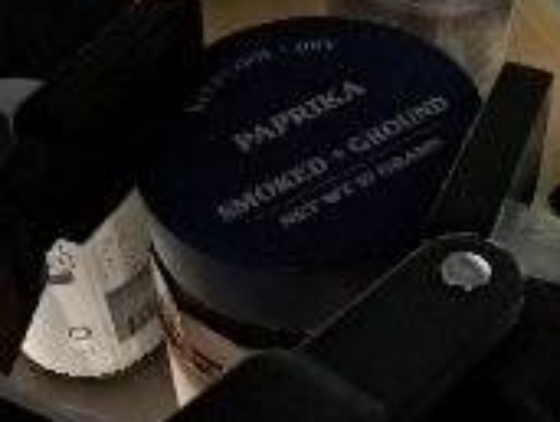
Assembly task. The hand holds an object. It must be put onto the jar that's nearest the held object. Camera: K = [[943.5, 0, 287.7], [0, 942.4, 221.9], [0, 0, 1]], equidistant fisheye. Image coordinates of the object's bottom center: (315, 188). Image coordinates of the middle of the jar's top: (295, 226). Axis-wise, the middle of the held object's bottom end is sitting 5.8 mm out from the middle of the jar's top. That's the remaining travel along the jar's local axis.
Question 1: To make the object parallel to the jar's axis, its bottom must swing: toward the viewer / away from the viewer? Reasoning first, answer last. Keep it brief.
If it were straight, the object would be seen about 39° from end-on
It's seen about 41° from end-on
Its back end leans 41 - 39 = 2° away from the viewer, so its bottom points toward the viewer
Answer: Away
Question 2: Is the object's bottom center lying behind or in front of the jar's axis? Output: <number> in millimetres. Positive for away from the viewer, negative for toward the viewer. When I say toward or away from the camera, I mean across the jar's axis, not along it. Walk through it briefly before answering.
Bottom at (315, 188), jar at (295, 226)
Gap along the axis ≈ 5.8 mm
Pushed straight on, it lands at (315, 212)
Its miss has a component of 14.5 px away from the viewer
Scale that way ≈ 5.31 px/mm
Offset = 14.5 / 5.31 = 2.7 mm
Answer: 2.7
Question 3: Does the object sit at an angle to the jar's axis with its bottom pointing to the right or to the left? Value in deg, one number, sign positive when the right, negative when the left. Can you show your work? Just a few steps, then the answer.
Bottom at (315, 188)
10 mm back along its center line: (310, 141)
If it were straight, that would be at (317, 143)
The difference has a component of 6.6 px to the left
At about 7.2 px/mm, that's 6.6 / 7.2 = 0.9 mm
Its back end leans asin(0.9 / 10) = 5° that way, so its bottom points to the right
Answer: 5
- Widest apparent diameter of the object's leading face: 339 px
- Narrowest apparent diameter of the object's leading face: 256 px
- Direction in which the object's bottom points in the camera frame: [0.09, 0.63, 0.77]
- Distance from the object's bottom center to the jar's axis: 4.0 mm
